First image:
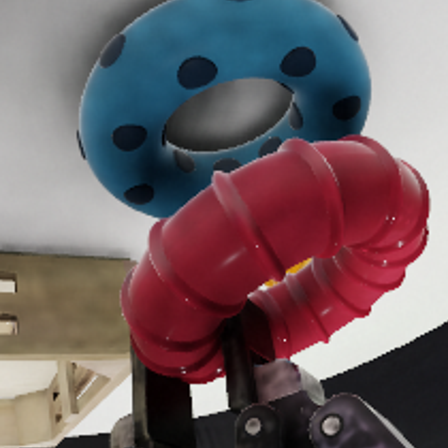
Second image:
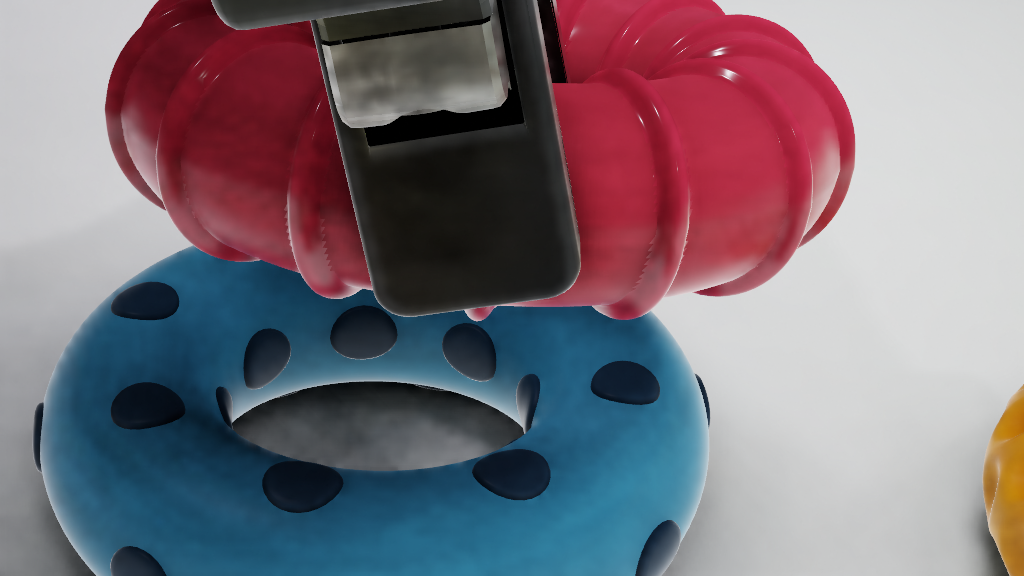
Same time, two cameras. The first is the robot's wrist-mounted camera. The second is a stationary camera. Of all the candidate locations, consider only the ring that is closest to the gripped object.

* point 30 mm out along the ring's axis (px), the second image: [383, 146]
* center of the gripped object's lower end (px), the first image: [262, 238]
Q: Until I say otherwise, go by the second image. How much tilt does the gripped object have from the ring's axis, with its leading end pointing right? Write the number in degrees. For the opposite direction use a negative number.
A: -2
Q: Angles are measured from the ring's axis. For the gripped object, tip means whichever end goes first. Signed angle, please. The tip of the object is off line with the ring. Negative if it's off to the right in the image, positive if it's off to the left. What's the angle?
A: 2°
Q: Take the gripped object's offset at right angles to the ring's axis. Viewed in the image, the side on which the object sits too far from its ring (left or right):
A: Right
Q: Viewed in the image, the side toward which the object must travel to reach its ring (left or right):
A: Left
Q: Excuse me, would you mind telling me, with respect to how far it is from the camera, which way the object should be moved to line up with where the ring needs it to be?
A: Farther from the camera
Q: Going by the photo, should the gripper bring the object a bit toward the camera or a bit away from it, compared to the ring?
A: A bit away from the camera, 7 mm.
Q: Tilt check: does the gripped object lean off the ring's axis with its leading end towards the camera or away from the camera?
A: towards
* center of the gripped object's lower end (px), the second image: [473, 223]
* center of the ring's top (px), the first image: [241, 153]
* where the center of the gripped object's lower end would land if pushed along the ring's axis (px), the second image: [466, 364]
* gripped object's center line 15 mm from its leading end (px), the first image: [285, 277]
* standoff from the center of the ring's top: 23 mm
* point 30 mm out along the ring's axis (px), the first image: [269, 235]
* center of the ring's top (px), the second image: [378, 334]
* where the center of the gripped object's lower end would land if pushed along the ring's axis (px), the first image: [243, 180]
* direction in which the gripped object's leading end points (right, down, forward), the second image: [-0.09, 0.94, 0.33]
